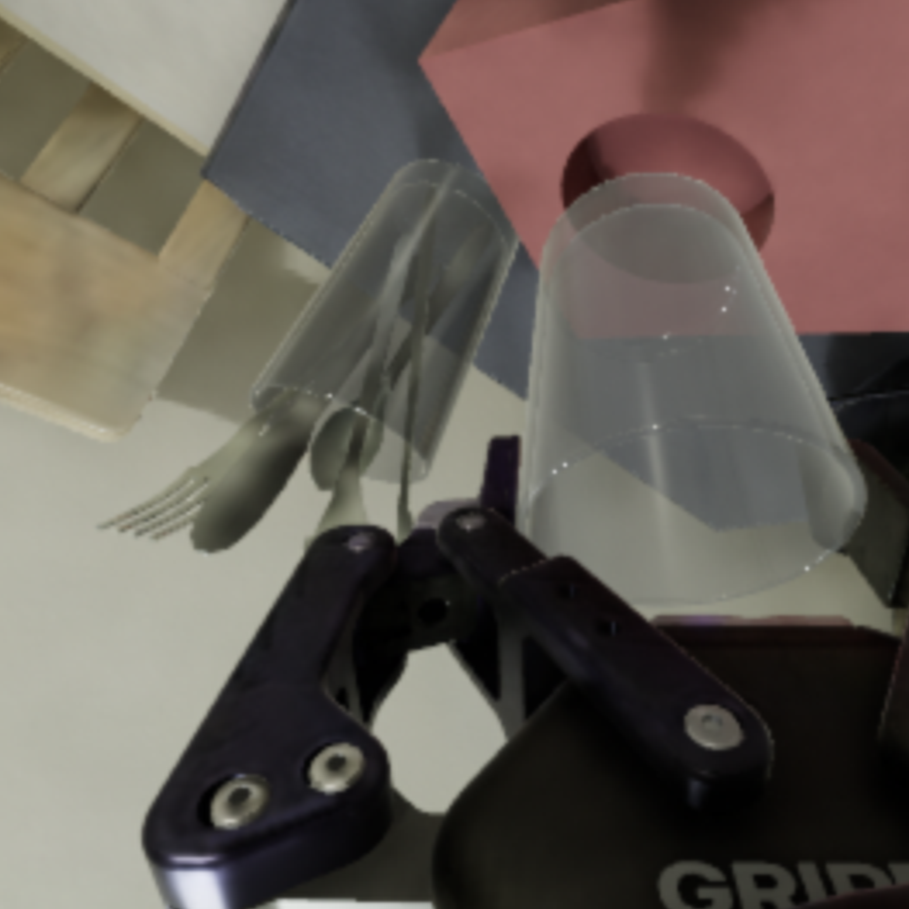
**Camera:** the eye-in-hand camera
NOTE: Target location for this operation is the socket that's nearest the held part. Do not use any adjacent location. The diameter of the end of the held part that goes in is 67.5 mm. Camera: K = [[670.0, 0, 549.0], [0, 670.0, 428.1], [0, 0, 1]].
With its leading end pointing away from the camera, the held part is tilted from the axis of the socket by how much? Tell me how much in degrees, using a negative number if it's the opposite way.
15

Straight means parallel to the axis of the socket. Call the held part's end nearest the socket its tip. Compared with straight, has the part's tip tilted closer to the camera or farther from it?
Farther from the camera.

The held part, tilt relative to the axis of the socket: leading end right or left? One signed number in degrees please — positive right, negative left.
-16

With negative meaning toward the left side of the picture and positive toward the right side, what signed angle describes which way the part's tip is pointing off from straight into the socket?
-16°

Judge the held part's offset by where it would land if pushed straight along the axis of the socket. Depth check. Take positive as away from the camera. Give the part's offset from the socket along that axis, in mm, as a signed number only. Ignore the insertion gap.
+5.8

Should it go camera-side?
Yes.

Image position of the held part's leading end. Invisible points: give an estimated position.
[642, 264]

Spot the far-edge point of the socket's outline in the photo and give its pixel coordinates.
[640, 277]

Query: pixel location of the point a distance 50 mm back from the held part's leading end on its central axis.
[660, 377]

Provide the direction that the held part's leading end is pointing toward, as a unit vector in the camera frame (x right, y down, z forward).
[-0.01, -0.76, 0.64]

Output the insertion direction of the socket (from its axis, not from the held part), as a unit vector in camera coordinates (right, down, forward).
[0.30, -0.84, 0.44]

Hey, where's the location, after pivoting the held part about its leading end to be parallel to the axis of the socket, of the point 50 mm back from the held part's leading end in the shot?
[599, 394]

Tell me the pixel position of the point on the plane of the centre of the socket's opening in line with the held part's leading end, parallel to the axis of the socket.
[656, 221]
